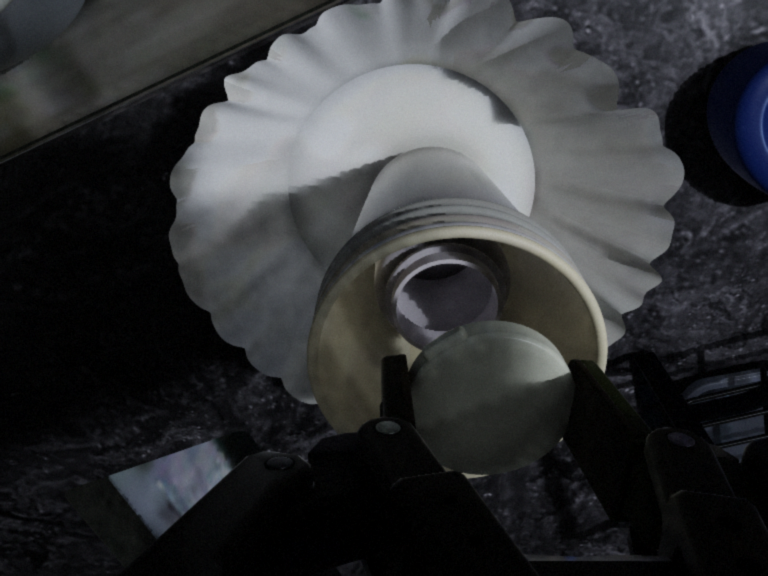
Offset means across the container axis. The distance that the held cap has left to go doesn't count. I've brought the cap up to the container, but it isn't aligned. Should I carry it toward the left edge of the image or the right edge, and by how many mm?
The left edge, 7 mm
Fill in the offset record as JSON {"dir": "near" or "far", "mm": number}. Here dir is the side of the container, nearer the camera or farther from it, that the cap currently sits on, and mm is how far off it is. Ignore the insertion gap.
{"dir": "near", "mm": 1}
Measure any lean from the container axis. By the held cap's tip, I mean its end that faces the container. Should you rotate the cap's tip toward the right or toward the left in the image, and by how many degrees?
Toward the right, 3°
